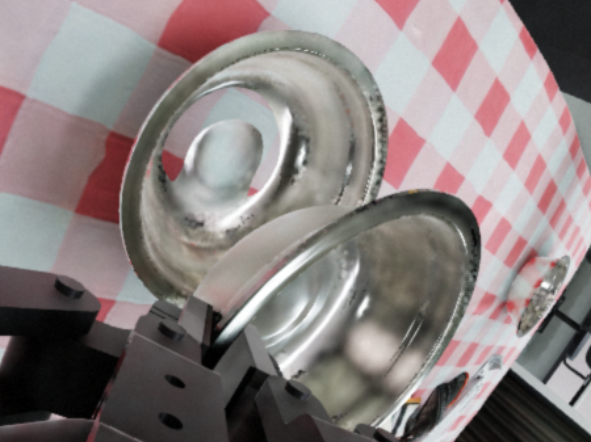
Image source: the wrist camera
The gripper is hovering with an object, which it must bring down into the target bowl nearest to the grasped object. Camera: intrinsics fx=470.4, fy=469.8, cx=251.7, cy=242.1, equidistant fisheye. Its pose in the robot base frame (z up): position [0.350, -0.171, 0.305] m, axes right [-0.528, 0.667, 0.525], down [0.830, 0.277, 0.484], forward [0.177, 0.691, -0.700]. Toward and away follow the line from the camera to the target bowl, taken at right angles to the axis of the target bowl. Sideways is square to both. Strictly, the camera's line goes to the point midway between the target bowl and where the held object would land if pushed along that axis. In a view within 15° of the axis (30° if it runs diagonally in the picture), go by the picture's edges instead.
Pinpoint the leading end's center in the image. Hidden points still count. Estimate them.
[273, 301]
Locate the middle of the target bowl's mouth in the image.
[273, 191]
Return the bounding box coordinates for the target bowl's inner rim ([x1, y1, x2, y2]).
[137, 49, 376, 308]
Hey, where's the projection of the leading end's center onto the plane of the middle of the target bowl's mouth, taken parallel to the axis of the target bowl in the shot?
[229, 256]
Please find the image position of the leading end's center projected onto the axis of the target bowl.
[325, 229]
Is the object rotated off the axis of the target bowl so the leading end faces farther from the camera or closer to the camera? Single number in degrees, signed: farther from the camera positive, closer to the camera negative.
-1
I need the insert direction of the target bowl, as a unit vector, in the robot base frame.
[0.00, 0.00, -1.00]
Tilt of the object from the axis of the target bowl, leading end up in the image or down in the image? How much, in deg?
0°
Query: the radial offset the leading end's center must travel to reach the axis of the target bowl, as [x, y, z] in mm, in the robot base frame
[-33.5, 1.9, 0.0]
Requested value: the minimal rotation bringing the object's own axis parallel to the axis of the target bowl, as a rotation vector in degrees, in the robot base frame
[1, -1, 0]
